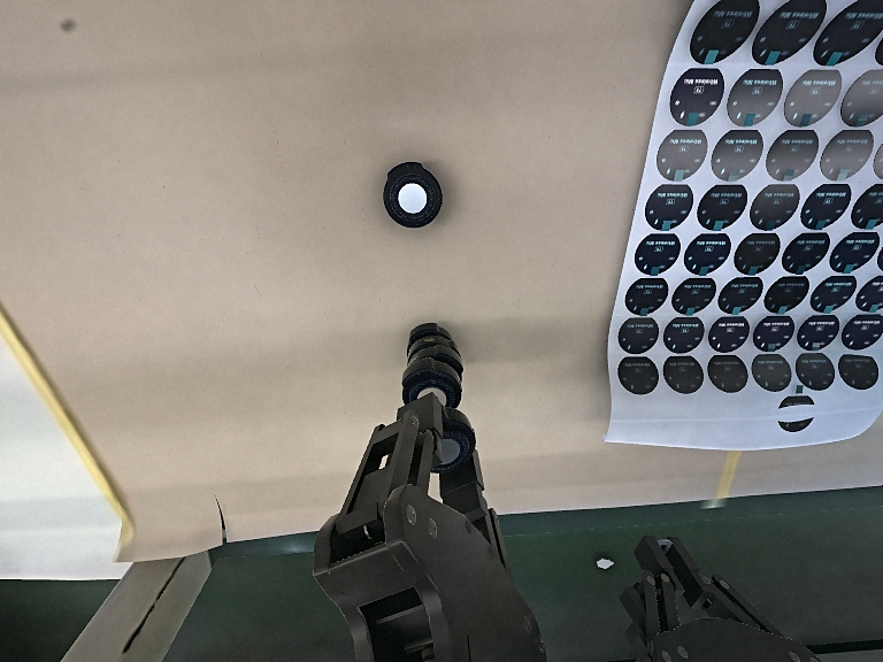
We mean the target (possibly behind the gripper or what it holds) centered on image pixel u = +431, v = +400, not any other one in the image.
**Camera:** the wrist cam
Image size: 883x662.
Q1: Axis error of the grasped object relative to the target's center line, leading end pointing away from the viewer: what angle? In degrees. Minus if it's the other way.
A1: 1

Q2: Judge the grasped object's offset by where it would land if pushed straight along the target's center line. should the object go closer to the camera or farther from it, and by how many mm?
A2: closer to the camera, 6.3 mm

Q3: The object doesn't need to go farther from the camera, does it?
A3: No, it doesn't.

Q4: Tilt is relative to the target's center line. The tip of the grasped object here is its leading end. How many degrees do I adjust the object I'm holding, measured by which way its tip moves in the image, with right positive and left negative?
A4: 8°

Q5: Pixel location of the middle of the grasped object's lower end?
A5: [438, 431]

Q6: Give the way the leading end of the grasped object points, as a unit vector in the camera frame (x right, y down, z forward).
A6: [-0.17, -0.41, 0.90]

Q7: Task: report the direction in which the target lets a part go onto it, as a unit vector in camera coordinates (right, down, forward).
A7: [-0.03, -0.43, 0.90]

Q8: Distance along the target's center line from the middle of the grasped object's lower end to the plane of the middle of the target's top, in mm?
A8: 14.8 mm
